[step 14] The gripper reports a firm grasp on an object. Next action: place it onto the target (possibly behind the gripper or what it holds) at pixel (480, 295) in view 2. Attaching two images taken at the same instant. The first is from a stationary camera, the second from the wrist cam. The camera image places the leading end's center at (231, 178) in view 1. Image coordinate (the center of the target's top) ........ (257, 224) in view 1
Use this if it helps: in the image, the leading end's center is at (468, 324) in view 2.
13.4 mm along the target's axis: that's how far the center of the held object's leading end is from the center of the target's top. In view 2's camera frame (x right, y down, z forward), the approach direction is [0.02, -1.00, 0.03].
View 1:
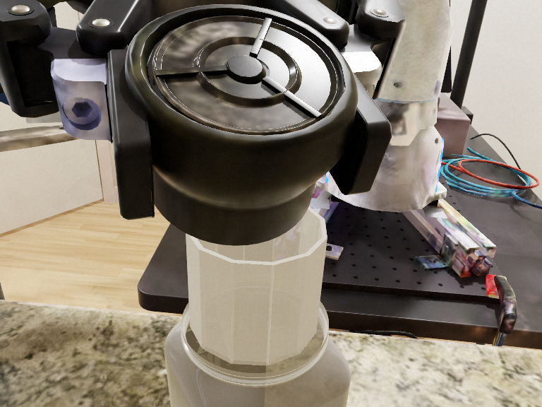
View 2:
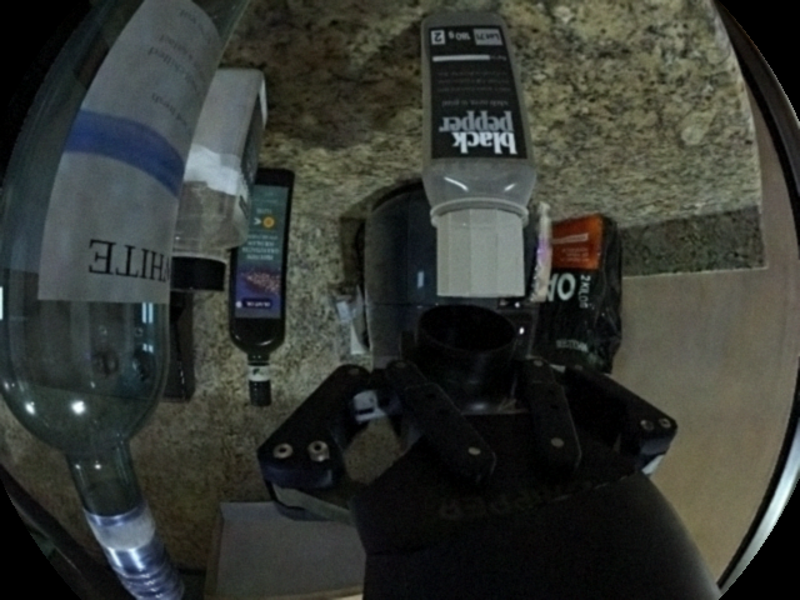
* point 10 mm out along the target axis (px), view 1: (258, 194)
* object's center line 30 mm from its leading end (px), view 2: (459, 376)
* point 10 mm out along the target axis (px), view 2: (479, 316)
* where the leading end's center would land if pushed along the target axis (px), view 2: (468, 294)
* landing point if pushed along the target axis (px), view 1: (231, 219)

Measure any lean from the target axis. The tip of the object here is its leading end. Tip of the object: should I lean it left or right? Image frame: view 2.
Left.

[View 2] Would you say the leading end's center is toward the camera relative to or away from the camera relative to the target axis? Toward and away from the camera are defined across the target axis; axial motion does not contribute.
toward

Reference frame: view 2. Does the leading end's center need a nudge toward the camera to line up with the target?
no

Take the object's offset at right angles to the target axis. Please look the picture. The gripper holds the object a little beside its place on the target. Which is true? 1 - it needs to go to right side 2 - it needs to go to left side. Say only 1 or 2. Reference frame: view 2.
1

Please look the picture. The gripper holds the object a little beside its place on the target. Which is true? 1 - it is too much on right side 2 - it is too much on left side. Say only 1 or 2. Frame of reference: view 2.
2

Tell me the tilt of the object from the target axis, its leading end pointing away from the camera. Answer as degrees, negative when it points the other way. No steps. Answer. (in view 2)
-24.9

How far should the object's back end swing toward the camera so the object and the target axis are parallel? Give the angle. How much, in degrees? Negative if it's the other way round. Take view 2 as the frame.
24.9

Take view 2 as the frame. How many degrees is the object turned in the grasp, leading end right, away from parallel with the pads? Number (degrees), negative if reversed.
0.3

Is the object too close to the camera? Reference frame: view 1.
No.

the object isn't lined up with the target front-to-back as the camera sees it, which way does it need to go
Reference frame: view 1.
forward, toward the camera
